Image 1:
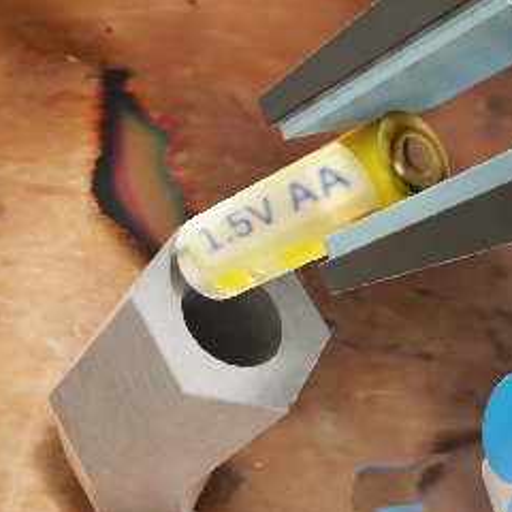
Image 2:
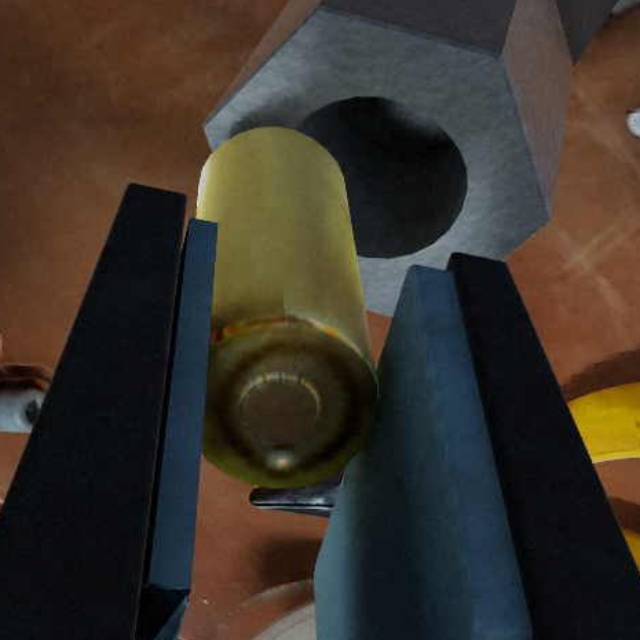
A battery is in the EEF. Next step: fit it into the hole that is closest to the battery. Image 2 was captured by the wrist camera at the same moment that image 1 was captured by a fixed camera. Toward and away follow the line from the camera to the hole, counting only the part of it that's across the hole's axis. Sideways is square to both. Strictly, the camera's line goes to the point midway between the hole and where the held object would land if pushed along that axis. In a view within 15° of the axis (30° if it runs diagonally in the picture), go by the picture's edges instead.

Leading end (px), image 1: [209, 258]
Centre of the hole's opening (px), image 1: [234, 314]
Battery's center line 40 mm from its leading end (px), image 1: [391, 168]
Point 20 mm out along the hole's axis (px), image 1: [292, 257]
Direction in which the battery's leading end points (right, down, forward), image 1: [-0.49, 0.28, 0.82]
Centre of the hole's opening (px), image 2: [373, 175]
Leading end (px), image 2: [272, 186]
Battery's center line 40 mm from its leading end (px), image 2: [278, 374]
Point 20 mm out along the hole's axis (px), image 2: [334, 270]
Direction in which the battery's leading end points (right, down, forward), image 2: [-0.07, -0.35, 0.93]
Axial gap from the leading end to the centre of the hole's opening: 0.44 cm
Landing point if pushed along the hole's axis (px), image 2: [282, 167]
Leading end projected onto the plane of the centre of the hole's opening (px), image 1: [198, 271]
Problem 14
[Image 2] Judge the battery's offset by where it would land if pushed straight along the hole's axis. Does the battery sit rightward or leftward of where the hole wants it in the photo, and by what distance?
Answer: Leftward, 8.6 mm
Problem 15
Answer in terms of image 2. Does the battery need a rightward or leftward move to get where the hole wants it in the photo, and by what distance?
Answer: Rightward, 8.6 mm
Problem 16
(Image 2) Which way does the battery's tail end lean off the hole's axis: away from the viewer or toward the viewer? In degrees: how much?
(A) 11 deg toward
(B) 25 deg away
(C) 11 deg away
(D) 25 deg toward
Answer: A
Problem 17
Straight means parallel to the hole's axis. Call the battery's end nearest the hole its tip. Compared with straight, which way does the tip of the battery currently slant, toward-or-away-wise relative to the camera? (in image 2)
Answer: Away from the camera
